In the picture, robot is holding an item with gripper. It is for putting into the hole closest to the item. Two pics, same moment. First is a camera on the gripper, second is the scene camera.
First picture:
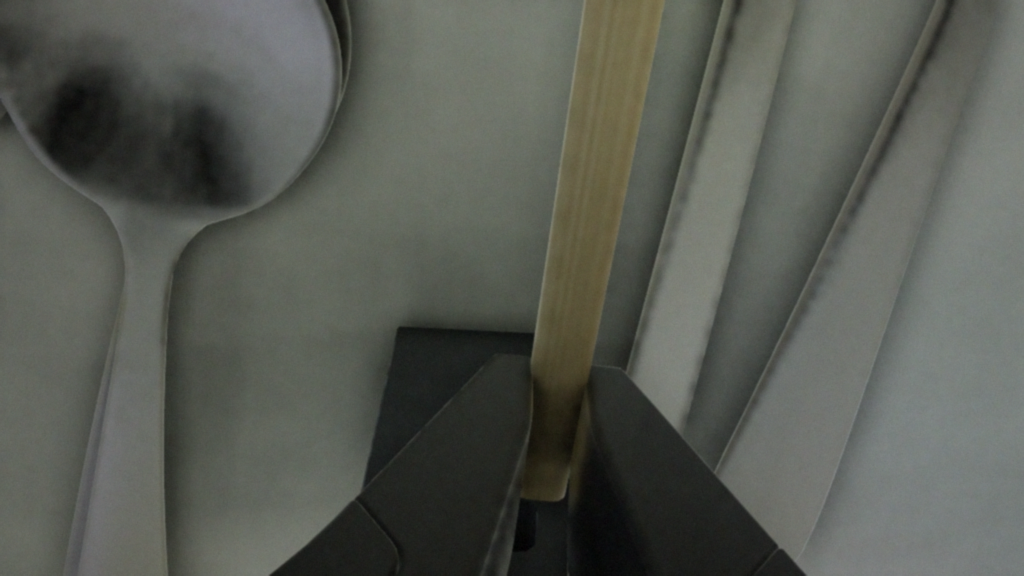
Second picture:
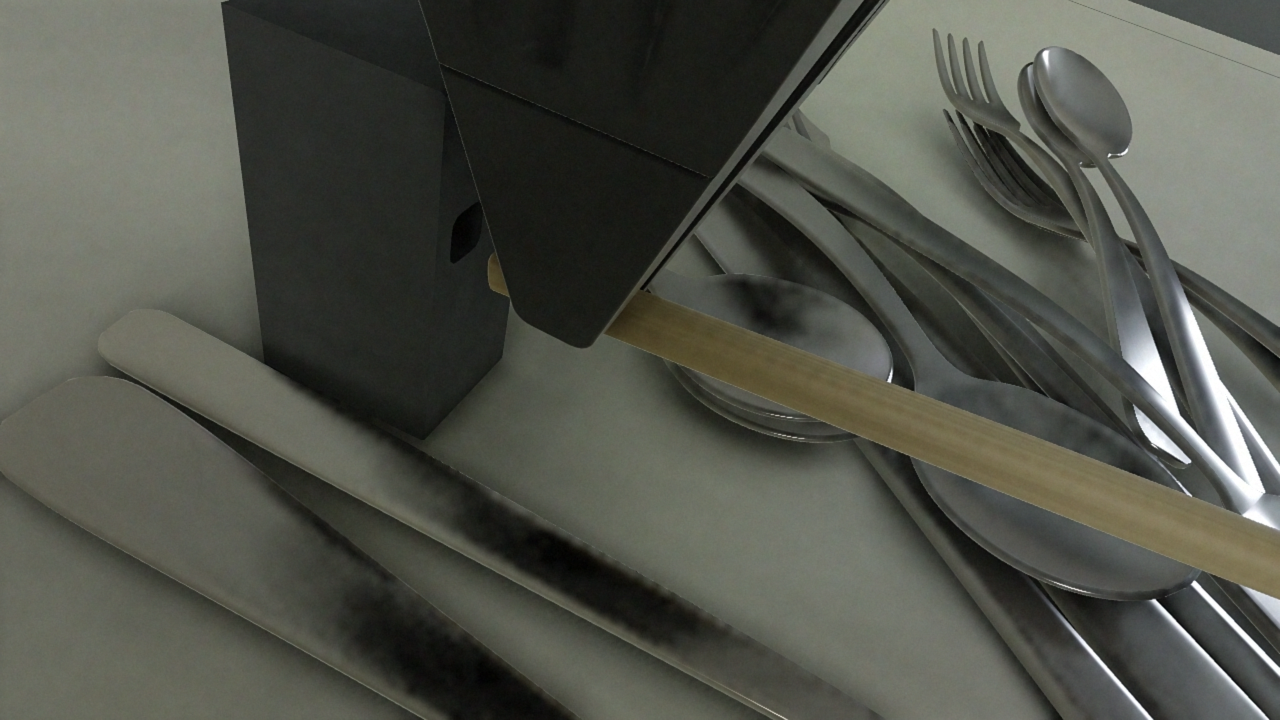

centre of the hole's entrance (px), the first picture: (503, 524)
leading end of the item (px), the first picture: (539, 483)
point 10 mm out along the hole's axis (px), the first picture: (504, 462)
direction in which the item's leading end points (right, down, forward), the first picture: [-0.09, 0.73, 0.68]
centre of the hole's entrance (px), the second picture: (467, 232)
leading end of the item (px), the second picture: (498, 264)
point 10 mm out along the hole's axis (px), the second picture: (530, 260)
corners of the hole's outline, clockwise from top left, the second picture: (452, 219), (484, 196), (479, 243), (449, 268)
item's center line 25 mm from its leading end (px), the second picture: (667, 329)
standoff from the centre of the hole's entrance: 7.2 mm
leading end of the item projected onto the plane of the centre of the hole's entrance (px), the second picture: (451, 243)
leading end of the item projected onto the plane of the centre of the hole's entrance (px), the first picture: (537, 527)
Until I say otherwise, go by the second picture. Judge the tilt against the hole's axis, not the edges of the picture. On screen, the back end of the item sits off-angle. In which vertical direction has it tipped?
Up
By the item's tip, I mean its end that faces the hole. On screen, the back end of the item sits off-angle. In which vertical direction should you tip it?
Down
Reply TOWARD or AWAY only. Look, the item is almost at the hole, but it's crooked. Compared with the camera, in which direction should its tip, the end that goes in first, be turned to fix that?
TOWARD
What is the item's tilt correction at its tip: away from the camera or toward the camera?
The tip needs 7° toward the camera.
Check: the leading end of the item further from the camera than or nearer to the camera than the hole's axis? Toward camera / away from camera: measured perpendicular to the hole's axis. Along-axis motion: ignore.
nearer
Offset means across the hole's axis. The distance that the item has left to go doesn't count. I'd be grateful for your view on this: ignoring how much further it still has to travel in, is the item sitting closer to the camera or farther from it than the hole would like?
closer
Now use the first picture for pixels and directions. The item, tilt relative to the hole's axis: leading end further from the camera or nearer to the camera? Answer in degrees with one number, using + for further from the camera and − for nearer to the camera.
+7
